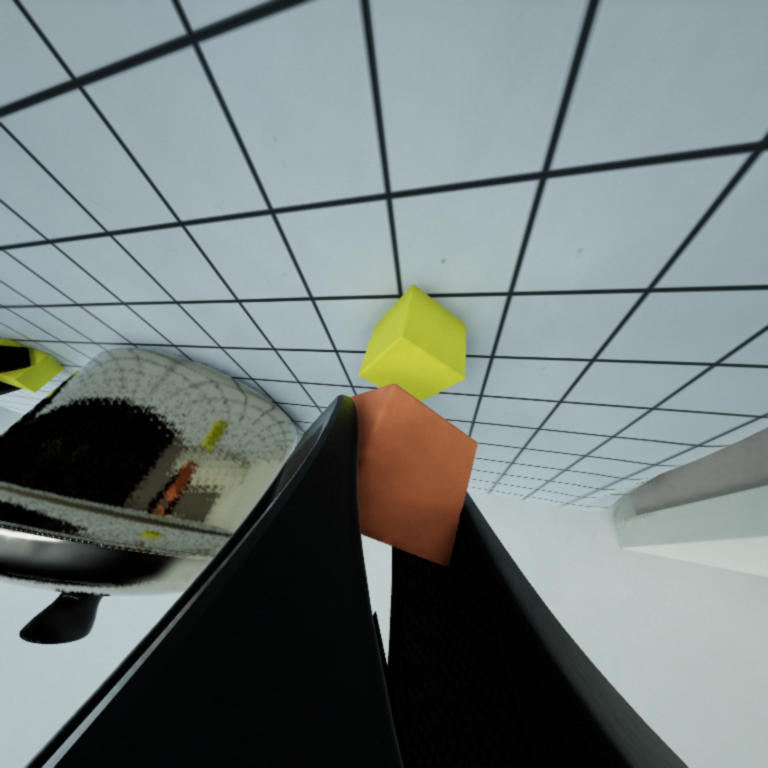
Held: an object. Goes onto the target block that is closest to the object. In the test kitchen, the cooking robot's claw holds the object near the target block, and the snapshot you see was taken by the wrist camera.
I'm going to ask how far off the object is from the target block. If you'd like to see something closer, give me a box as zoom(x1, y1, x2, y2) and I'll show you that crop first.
zoom(330, 260, 760, 690)
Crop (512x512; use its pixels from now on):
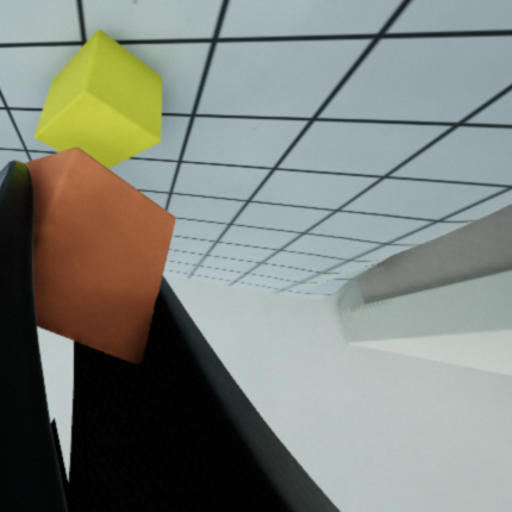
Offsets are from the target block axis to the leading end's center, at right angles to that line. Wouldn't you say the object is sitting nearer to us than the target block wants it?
Yes
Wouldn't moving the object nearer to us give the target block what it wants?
No
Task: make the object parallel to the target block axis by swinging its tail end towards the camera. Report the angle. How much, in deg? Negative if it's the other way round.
8
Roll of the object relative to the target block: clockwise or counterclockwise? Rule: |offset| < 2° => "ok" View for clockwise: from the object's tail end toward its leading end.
clockwise
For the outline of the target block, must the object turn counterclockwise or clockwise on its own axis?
counterclockwise
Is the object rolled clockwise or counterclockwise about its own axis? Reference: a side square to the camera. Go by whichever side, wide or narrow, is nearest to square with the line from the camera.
clockwise
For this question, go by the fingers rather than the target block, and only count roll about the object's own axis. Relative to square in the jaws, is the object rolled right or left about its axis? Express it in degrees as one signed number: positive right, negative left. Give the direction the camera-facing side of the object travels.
0
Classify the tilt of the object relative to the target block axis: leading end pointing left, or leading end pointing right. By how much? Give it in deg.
11° right
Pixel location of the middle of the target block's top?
(93,140)
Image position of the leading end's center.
(89,188)
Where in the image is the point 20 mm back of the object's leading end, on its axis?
(61,259)
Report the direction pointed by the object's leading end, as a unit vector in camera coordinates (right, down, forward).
[0.38, -0.83, 0.41]
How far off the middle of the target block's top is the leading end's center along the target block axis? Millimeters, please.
26 mm
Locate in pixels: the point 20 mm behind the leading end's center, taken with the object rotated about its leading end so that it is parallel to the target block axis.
(76,261)
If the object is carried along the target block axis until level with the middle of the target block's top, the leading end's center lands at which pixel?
(101,118)
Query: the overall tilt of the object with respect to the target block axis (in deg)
13
